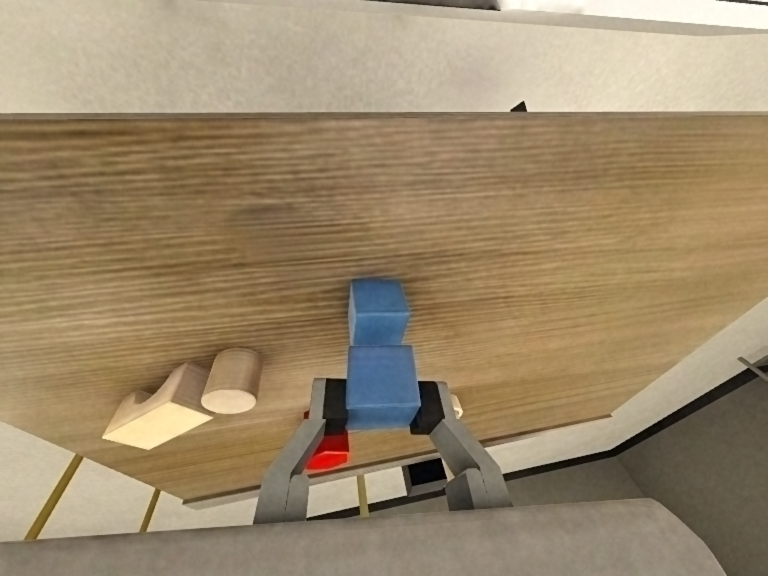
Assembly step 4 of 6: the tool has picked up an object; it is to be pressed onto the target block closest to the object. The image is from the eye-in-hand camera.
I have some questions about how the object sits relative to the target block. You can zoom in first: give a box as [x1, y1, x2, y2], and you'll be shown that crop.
[300, 290, 450, 440]
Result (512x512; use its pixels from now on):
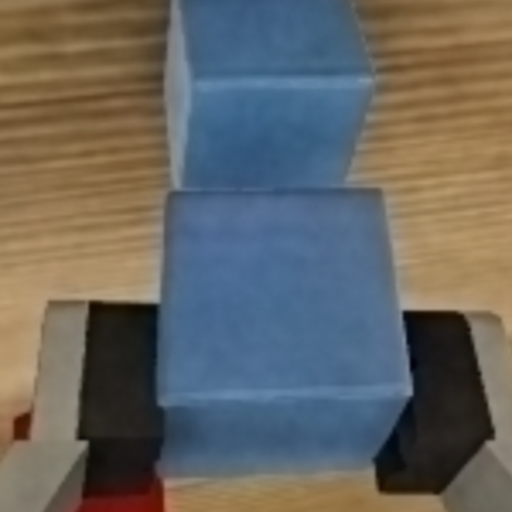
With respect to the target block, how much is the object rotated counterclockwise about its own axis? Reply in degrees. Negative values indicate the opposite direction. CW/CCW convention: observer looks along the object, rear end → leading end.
+4
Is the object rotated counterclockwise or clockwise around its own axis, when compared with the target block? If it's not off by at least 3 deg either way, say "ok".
counterclockwise
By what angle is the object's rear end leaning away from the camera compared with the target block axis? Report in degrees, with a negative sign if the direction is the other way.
+4
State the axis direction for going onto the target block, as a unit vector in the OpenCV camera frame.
[-0.18, -0.65, 0.74]
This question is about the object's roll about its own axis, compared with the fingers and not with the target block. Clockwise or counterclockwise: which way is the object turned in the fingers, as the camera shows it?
counterclockwise
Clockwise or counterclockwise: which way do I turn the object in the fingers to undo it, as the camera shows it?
clockwise
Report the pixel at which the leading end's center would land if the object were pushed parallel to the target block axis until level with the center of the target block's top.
[252, 153]
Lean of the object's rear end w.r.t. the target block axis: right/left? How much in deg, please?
7 deg left
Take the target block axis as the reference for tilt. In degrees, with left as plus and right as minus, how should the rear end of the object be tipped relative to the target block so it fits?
-7°
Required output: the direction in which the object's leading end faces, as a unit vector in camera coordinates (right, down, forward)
[-0.06, -0.72, 0.69]
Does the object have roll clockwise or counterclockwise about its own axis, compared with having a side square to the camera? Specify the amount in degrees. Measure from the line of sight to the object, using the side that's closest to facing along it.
6 deg clockwise
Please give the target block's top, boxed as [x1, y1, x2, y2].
[175, 81, 381, 211]
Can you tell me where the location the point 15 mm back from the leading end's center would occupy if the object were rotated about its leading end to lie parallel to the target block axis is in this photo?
[287, 333]
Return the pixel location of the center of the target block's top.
[273, 149]
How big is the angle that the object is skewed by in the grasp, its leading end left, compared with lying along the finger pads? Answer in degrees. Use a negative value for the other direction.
0
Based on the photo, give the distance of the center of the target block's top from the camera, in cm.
14.3 cm
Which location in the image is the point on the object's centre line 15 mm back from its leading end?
[273, 339]
